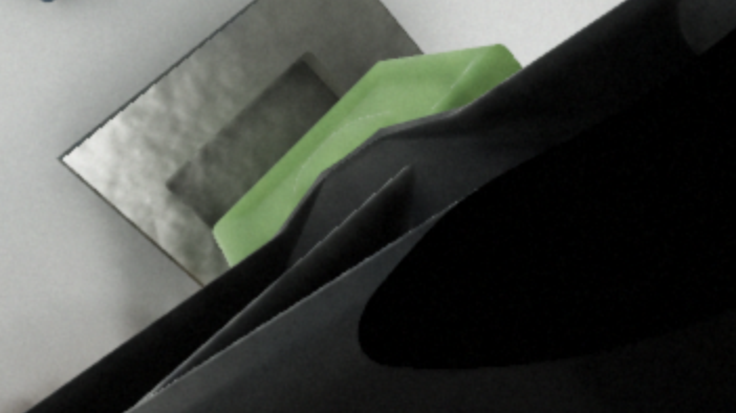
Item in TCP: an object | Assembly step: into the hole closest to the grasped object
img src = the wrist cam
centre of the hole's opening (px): x=307, y=176
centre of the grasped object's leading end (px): x=376, y=212
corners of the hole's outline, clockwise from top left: x=162, y=183, x=310, y=47, x=419, y=170, x=304, y=315
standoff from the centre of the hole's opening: 37 mm
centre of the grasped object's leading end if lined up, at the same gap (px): x=358, y=181
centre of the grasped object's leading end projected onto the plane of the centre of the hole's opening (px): x=321, y=201

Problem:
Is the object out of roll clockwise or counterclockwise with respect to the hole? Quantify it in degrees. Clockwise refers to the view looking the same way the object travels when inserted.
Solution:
counterclockwise, 1°

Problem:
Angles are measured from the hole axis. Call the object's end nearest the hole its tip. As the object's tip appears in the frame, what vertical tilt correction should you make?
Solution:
Tip tilted down

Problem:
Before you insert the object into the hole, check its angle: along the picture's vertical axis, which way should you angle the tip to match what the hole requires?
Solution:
Down

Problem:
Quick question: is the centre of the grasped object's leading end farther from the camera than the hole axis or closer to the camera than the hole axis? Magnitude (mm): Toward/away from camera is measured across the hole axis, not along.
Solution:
farther, 6 mm

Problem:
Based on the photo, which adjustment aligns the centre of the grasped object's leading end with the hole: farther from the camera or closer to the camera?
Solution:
closer

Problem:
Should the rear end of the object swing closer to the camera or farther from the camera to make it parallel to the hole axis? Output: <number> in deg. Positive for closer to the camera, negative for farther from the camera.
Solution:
-3

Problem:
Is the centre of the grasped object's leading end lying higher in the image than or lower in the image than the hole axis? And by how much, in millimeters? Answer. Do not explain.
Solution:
lower, 7 mm
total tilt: 7°
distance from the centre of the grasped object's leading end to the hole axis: 9 mm
